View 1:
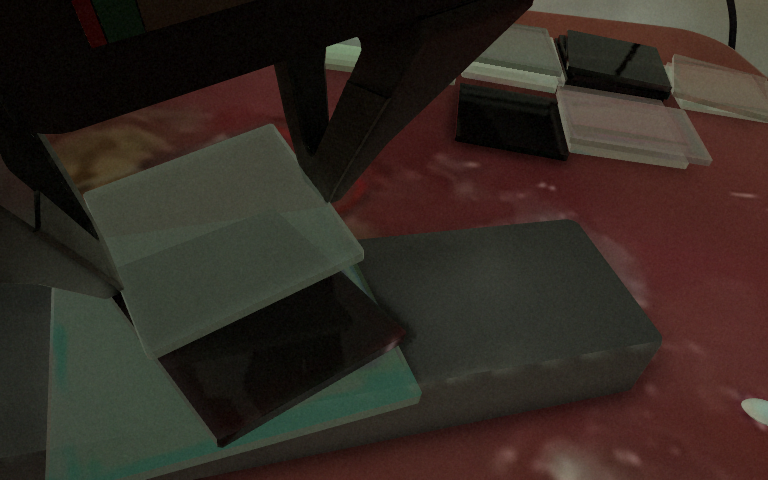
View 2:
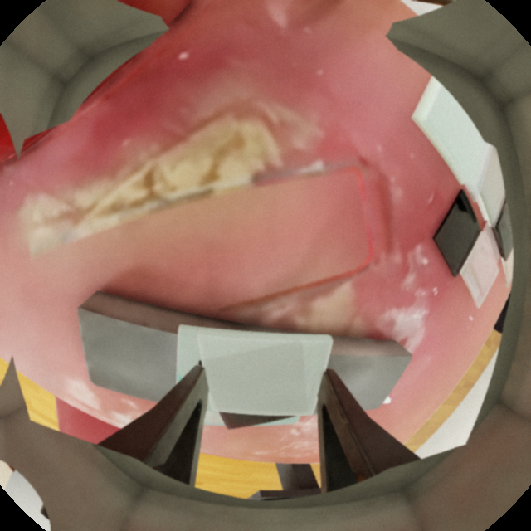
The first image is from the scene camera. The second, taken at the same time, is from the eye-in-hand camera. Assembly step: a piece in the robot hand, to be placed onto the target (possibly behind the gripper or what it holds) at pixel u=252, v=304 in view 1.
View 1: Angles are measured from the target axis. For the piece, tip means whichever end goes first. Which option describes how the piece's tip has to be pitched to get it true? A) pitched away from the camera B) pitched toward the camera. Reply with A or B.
B
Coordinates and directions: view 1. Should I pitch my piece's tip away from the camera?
No.
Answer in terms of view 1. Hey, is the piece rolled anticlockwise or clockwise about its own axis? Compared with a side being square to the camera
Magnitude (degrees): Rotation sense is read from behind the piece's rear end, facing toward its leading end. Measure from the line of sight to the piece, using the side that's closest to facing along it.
anticlockwise, 8°
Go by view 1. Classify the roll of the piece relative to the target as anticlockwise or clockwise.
clockwise
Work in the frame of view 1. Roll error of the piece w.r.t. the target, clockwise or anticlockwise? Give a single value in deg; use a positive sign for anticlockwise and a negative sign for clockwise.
-10
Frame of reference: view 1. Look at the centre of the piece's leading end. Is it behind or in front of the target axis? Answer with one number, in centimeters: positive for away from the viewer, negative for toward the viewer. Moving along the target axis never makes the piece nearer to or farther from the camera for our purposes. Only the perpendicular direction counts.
1.79
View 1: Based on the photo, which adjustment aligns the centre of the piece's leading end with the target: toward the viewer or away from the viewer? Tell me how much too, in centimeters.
toward, 1.79 cm
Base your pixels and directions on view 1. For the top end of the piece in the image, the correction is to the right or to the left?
right
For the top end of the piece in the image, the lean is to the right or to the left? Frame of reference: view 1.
left
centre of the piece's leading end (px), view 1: [221, 229]
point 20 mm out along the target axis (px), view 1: [251, 241]
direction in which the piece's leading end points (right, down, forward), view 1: [-0.01, 0.61, 0.79]
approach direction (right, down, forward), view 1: [-0.14, 0.75, 0.65]
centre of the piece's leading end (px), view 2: [263, 379]
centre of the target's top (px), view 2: [260, 394]
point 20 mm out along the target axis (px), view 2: [267, 424]
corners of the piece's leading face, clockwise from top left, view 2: [198, 329], [331, 335], [312, 410], [212, 406]
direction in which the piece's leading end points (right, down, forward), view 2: [0.03, -0.36, 0.93]
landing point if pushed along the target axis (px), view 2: [260, 367]
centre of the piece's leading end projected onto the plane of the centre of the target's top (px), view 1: [222, 253]
